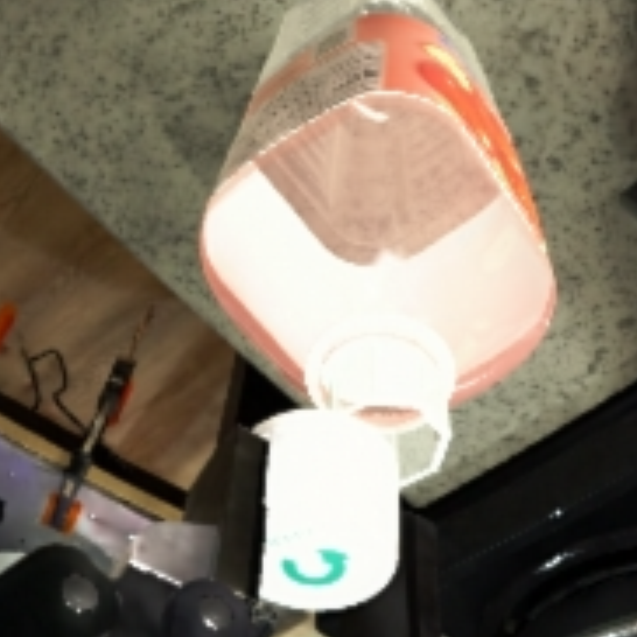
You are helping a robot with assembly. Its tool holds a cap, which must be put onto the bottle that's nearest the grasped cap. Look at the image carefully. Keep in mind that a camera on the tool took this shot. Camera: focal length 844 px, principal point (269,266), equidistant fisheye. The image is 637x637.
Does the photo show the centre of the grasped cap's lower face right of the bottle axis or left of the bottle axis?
left
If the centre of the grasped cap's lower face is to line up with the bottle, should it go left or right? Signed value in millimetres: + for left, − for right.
-13.0
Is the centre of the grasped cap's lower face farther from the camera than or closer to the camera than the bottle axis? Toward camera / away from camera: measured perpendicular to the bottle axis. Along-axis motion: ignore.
farther
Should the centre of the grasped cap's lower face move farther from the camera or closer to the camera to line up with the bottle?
closer
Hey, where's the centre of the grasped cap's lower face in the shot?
(317,470)
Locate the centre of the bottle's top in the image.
(386,444)
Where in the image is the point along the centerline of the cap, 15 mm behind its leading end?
(312,527)
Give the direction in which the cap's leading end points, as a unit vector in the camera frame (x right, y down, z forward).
[0.10, -0.49, 0.87]
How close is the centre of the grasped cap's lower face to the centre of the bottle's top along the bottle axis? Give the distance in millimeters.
5.7 mm
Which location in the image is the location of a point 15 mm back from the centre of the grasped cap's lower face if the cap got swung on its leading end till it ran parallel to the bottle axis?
(312,527)
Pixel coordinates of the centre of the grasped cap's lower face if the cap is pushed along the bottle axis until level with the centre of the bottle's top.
(319,450)
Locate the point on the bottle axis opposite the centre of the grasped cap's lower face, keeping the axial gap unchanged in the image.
(386,464)
